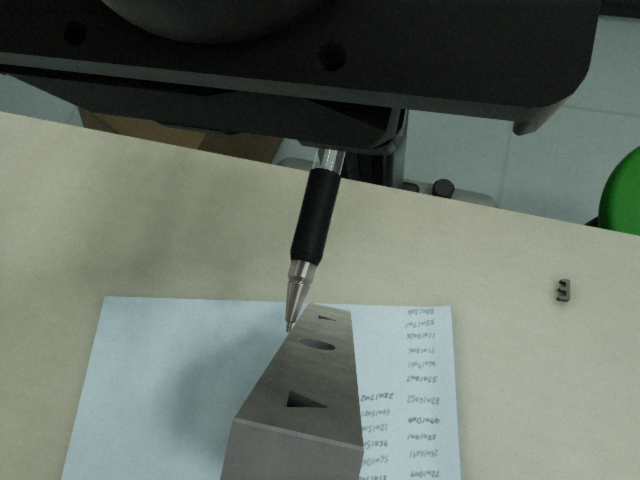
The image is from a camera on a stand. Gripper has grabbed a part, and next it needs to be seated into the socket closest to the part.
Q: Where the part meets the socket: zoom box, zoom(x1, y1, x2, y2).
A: zoom(180, 250, 350, 420)
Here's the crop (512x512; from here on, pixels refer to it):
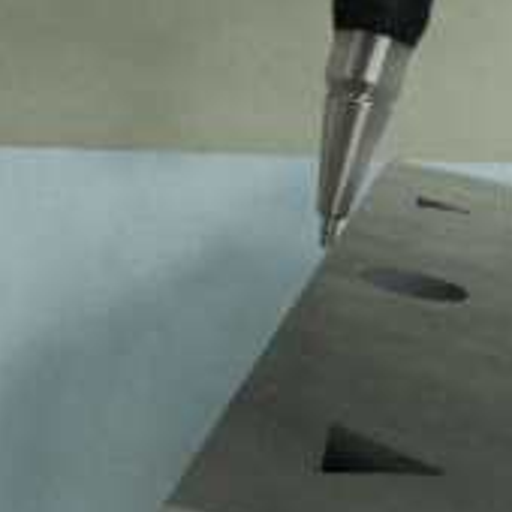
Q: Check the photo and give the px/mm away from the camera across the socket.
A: 2.2
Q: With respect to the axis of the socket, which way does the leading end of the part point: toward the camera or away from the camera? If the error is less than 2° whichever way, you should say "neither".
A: Toward
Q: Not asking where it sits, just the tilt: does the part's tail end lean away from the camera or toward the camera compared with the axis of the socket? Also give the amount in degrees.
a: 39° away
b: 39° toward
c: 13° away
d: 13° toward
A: c
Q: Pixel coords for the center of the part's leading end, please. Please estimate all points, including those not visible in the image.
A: [323, 247]
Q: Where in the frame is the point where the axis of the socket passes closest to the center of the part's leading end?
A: [416, 271]
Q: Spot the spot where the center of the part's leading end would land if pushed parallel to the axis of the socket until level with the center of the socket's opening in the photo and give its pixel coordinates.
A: [320, 260]
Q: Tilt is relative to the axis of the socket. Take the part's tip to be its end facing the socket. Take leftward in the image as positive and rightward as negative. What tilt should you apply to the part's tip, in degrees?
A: -2°
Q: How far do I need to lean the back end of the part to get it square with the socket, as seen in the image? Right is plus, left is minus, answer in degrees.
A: -2°
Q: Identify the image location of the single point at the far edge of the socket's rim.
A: [413, 272]
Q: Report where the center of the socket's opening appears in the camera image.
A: [413, 284]
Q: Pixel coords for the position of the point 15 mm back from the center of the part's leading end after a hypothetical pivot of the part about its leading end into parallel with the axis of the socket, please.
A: [353, 103]
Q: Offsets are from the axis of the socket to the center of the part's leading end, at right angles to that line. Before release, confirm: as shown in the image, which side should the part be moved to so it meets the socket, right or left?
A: Right
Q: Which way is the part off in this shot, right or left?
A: It's off to the left.
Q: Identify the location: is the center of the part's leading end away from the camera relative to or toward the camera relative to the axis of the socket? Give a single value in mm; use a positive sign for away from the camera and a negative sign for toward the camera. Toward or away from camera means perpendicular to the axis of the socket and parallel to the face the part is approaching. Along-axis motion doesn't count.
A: +2.2
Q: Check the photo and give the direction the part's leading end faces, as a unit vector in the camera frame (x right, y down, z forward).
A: [-0.22, 0.95, -0.23]
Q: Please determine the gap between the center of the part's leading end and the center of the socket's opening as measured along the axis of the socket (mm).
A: 1.4
